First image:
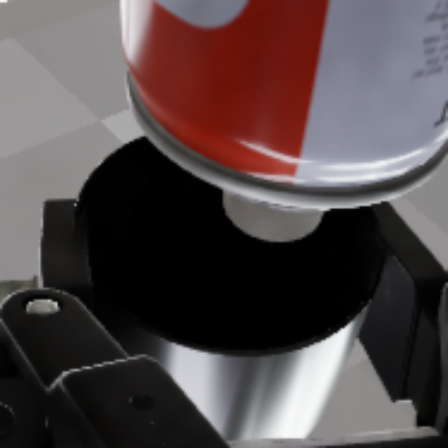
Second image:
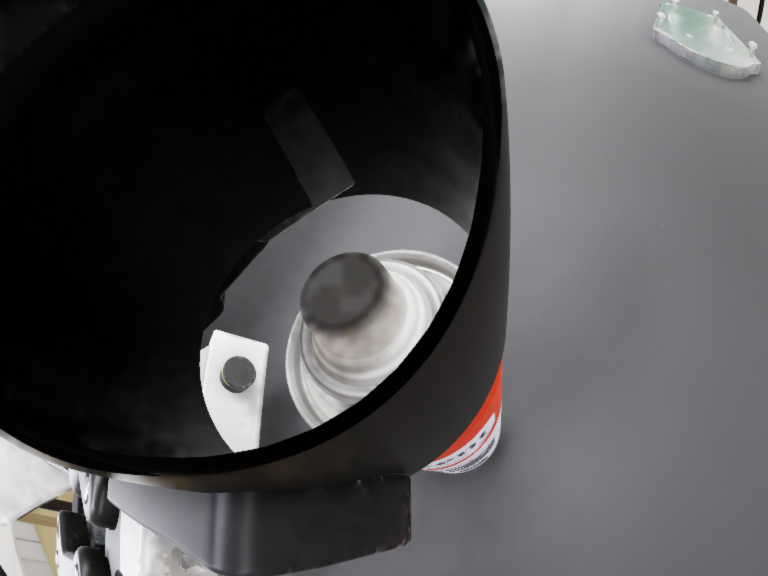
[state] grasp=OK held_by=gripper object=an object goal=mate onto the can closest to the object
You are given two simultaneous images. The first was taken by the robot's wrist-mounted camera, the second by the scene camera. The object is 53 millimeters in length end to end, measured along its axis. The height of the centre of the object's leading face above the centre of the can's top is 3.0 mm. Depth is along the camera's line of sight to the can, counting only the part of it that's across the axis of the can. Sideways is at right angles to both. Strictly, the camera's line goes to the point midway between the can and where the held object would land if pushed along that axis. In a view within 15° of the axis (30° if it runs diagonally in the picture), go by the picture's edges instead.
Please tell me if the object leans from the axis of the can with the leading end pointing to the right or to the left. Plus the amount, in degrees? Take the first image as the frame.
1.0° right
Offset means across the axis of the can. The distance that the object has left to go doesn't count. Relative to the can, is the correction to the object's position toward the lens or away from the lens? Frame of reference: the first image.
Away from the lens
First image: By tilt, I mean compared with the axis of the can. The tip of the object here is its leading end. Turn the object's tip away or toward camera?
away
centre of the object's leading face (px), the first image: [231, 225]
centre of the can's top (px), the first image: [272, 208]
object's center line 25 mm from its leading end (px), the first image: [213, 318]
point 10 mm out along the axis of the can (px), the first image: [264, 250]
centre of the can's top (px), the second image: [340, 289]
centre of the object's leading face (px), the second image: [327, 318]
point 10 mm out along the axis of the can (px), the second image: [314, 255]
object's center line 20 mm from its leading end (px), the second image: [258, 240]
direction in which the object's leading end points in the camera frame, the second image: [0.26, 0.49, 0.83]
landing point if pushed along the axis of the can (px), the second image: [335, 326]
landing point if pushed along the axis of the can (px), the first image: [233, 212]
